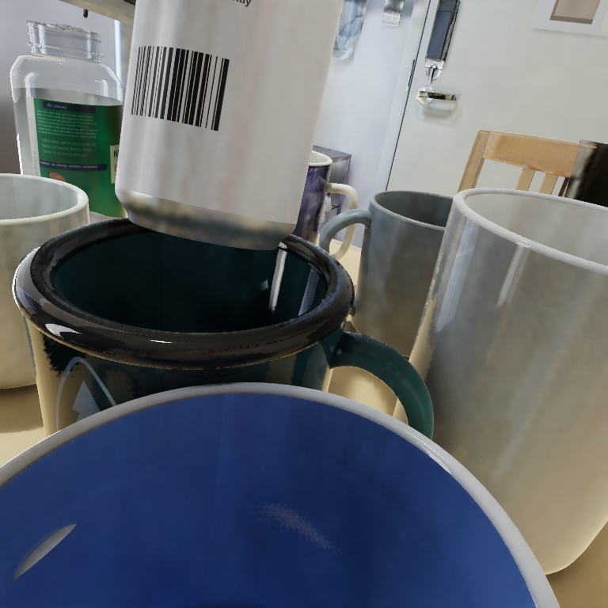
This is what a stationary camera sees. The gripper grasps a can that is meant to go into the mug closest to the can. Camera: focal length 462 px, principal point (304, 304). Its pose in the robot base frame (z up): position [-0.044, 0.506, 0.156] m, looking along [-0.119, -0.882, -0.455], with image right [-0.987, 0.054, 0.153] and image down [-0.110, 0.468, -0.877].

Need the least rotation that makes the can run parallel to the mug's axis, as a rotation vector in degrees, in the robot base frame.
[-15, 5, 0]

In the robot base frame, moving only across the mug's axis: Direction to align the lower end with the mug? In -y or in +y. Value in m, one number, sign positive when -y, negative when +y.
0.0031

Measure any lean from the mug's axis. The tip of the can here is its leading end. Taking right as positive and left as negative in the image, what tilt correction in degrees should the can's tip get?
6°

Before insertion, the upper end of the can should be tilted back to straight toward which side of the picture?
Left

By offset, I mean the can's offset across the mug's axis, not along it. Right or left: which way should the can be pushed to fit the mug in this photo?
It should be pushed to the left.

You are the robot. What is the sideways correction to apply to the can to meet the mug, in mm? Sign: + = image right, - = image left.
-1.8 mm

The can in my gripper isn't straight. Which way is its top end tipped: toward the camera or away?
Away from the camera.

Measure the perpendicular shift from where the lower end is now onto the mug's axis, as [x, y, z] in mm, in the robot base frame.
[2.1, -3.1, 0.0]

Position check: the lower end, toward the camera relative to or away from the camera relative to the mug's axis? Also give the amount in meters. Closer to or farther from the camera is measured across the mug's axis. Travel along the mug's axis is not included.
toward, 0.0033 m

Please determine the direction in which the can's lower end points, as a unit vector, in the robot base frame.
[0.08, 0.25, -0.96]

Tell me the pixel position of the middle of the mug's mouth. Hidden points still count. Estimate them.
(198, 261)

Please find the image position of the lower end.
(205, 233)

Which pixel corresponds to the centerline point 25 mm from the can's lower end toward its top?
(219, 150)

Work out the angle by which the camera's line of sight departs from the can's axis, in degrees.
84 deg

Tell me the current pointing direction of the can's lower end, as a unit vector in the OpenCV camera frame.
[-0.21, 0.95, 0.21]

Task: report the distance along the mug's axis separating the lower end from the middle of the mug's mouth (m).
0.0110 m

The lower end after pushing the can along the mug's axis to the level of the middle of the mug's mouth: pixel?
(203, 266)
